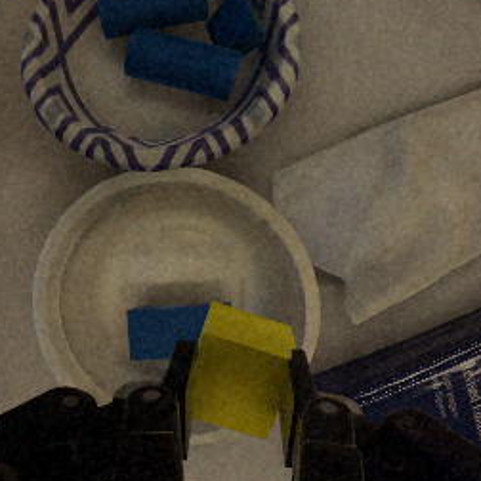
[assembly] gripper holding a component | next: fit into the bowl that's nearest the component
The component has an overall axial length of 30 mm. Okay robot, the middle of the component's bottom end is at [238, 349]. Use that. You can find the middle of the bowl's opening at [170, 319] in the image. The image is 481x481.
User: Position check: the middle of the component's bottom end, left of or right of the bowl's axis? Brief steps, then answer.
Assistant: Leading end at [238, 349], bowl at [170, 319]
Gap along the axis ≈ 72.8 mm
Pushed straight in, it lands at [239, 296]
Its miss has a component of 61.1 px right
Scale that way ≈ 1.96 px/mm
Offset = 61.1 / 1.96 = 31.2 mm
=> right
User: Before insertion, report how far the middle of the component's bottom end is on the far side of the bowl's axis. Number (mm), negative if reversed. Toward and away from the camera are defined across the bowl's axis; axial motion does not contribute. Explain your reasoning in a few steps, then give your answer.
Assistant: Leading end at [238, 349], bowl at [170, 319]
Gap along the axis ≈ 72.8 mm
Pushed straight in, it lands at [239, 296]
Its miss has a component of 37.9 px towards the camera
Scale that way ≈ 1.87 px/mm
Offset = 37.9 / 1.87 = 20.3 mm
=> -20.3
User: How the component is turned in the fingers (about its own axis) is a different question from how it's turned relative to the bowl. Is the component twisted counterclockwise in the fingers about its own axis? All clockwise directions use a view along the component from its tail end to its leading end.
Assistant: no
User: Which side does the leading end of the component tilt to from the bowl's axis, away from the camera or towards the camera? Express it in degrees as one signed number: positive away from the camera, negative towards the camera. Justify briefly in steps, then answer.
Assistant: If it were straight, the component would be seen about 22° from end-on
It's seen about 24° from end-on
Its tail end leans 24 - 22 = 2° away from the camera, so its leading end points towards the camera
=> -2
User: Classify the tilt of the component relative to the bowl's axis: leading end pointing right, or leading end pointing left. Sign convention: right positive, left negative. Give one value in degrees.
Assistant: 0
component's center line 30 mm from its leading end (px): [237, 389]
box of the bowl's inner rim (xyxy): [46, 182, 305, 434]
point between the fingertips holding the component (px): [239, 369]
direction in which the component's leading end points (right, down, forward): [0.02, -0.29, 0.96]
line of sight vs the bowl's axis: 20°
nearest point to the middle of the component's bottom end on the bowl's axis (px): [144, 378]
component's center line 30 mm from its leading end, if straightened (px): [238, 385]
